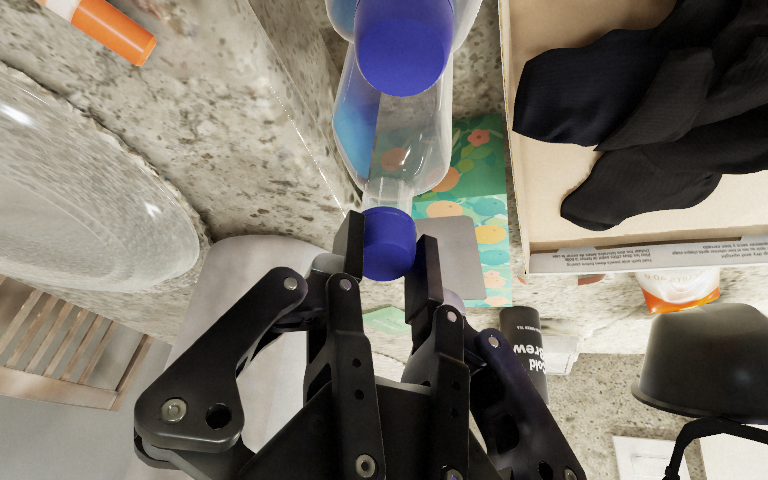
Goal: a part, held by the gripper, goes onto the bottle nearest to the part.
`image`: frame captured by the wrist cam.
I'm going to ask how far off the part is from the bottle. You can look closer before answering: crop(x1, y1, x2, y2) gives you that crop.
crop(320, 180, 430, 290)
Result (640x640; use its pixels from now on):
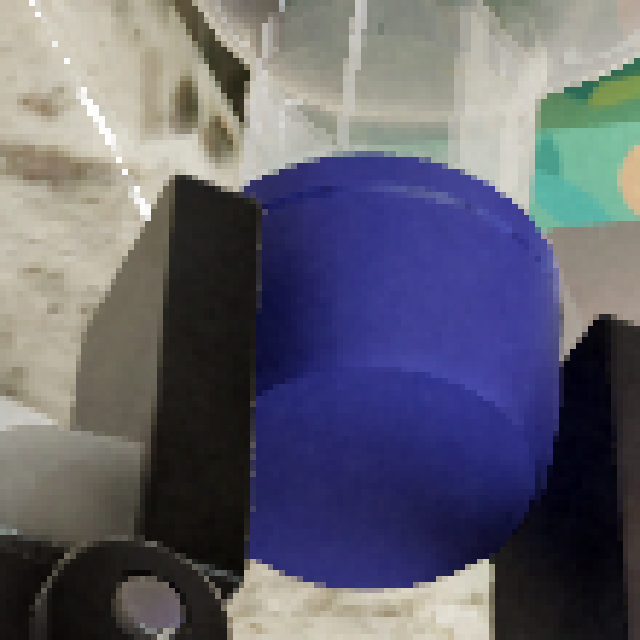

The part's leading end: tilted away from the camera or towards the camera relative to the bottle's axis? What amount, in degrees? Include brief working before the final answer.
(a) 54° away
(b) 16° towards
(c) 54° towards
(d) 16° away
If it were straight, the part would be seen about 58° from end-on
It's seen about 42° from end-on
Its tail end leans 58 - 42 = 16° towards the camera, so its leading end points away from the camera
Answer: d

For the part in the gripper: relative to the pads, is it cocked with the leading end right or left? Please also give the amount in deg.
0°

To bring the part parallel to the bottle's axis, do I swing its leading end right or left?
right

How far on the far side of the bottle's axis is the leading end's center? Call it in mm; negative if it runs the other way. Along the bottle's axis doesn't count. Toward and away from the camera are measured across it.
-2.2
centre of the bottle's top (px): (375, 234)
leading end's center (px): (368, 293)
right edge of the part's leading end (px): (558, 305)
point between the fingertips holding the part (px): (380, 335)
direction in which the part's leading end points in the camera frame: [-0.01, -0.69, 0.72]
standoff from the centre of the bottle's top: 7.4 mm
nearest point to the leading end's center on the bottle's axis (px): (366, 307)
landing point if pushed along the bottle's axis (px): (376, 220)
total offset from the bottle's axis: 2.2 mm
